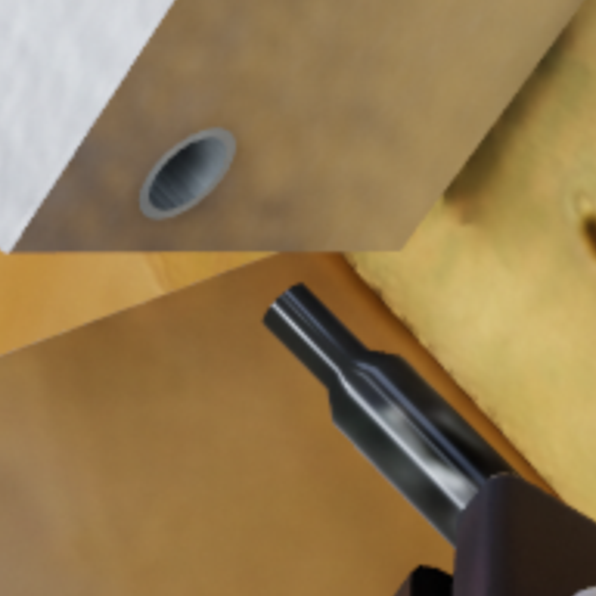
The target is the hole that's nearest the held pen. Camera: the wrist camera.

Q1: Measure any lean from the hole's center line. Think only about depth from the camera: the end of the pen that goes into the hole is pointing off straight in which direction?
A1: Toward the camera
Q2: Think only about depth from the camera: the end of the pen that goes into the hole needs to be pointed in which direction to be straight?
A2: Away from the camera
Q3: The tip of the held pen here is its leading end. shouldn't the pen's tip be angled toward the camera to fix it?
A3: no
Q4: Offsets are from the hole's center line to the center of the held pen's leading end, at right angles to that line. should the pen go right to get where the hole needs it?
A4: yes
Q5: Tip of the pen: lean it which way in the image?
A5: Right
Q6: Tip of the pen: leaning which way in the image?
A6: Left
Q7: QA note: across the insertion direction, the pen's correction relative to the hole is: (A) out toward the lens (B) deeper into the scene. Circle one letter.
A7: B
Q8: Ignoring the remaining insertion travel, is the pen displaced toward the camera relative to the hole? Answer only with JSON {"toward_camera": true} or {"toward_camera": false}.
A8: {"toward_camera": true}
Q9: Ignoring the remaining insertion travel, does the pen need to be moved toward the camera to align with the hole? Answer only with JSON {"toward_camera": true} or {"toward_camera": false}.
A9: {"toward_camera": false}
